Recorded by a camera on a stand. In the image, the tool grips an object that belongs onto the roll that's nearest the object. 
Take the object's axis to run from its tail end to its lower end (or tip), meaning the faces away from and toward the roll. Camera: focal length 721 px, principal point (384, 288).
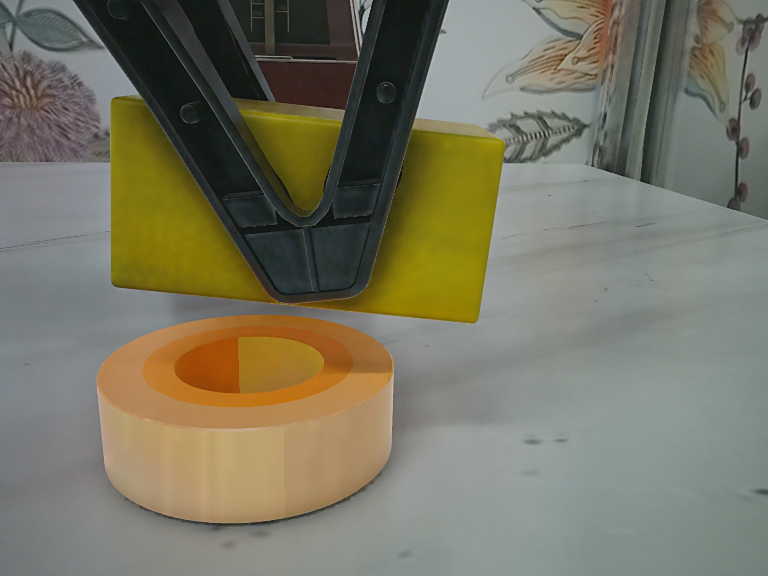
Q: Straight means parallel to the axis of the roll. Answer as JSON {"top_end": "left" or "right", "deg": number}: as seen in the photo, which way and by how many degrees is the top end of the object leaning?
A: {"top_end": "right", "deg": 5}
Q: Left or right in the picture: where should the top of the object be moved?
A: Left
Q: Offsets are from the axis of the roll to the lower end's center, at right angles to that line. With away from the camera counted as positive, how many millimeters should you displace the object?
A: -0.8 mm
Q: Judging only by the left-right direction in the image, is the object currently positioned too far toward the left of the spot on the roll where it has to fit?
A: No
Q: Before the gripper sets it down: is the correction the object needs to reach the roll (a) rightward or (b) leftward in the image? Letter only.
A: b
